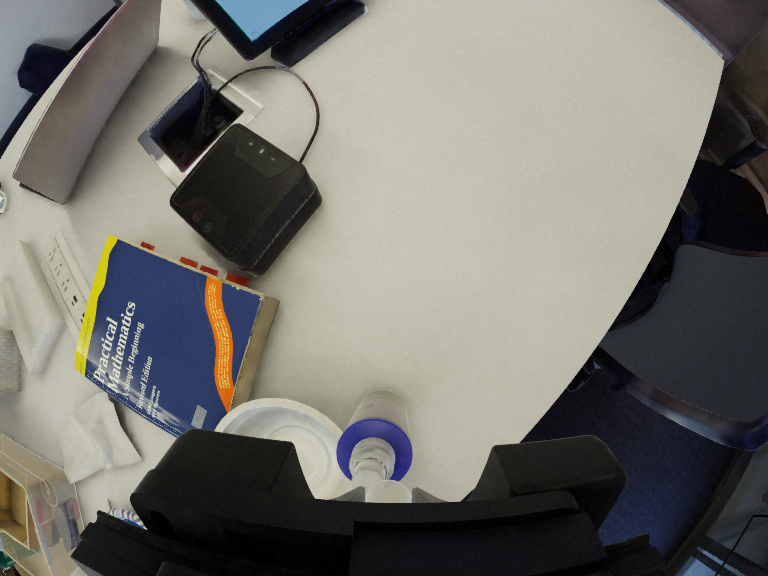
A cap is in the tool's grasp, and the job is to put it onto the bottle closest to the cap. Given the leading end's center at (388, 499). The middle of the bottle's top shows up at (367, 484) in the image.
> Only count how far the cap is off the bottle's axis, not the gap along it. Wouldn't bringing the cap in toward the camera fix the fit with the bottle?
Yes
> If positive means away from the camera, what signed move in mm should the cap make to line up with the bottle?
-1 mm
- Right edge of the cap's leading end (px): (411, 501)
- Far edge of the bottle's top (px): (365, 499)
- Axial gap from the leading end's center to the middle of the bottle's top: 14 mm
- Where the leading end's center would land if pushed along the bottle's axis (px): (389, 488)
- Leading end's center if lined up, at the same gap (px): (365, 495)
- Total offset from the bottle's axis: 11 mm
